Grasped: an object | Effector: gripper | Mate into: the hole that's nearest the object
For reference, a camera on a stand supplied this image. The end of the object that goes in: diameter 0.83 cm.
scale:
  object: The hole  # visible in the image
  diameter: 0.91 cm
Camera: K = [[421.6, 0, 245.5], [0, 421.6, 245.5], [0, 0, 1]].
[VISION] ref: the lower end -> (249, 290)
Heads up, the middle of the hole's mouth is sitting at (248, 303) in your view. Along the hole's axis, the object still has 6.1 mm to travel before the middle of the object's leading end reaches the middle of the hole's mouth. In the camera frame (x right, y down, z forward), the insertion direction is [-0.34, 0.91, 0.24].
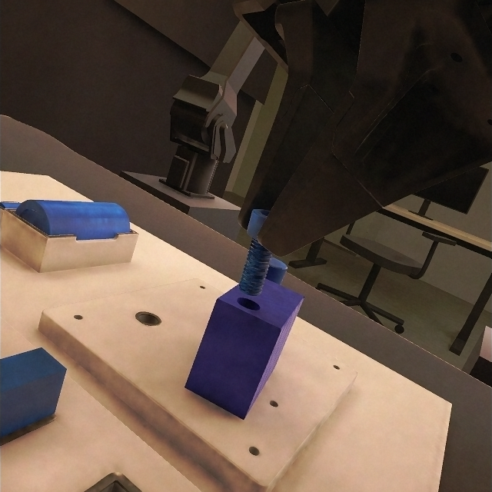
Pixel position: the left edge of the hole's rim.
(236, 299)
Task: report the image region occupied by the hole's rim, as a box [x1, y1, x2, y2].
[236, 297, 260, 310]
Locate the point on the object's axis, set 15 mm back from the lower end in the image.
(260, 251)
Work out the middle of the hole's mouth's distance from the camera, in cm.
15.4 cm
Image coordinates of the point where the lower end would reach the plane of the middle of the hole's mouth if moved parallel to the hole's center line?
(243, 305)
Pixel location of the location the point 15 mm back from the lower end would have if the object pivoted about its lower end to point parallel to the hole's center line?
(264, 251)
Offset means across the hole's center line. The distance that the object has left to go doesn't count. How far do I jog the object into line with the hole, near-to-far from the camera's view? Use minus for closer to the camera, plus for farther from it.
+3.2 mm
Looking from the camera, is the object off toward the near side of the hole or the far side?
Near side
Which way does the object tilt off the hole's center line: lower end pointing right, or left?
right
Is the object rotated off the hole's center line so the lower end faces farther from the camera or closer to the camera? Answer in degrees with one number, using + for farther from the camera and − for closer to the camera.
4
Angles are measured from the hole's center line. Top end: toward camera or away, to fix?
away
